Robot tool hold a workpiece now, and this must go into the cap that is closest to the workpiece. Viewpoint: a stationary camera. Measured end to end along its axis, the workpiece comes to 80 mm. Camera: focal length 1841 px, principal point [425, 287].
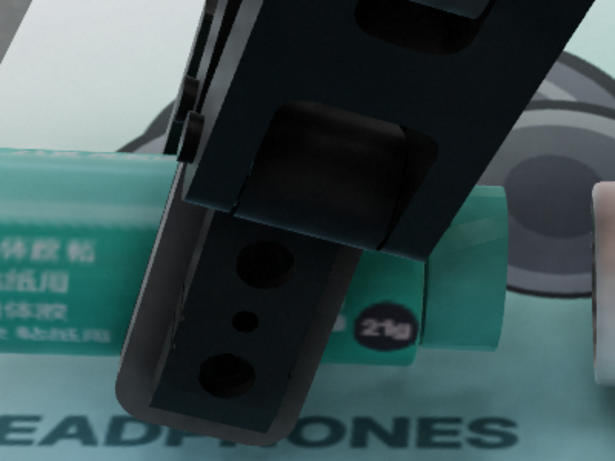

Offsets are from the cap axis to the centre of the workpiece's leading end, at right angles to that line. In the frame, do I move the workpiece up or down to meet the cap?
down

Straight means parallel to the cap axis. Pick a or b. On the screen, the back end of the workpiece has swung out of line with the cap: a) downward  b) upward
b

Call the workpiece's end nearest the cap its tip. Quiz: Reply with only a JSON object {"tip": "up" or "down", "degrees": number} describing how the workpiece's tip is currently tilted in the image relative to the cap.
{"tip": "down", "degrees": 3}

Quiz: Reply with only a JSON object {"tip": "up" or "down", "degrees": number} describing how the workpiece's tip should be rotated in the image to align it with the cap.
{"tip": "up", "degrees": 3}

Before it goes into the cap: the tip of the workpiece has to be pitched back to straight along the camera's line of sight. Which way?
Toward the lens

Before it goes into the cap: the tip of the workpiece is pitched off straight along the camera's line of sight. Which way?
Away from the lens

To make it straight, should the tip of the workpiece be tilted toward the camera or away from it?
The tip should be tilted 8° toward the camera.
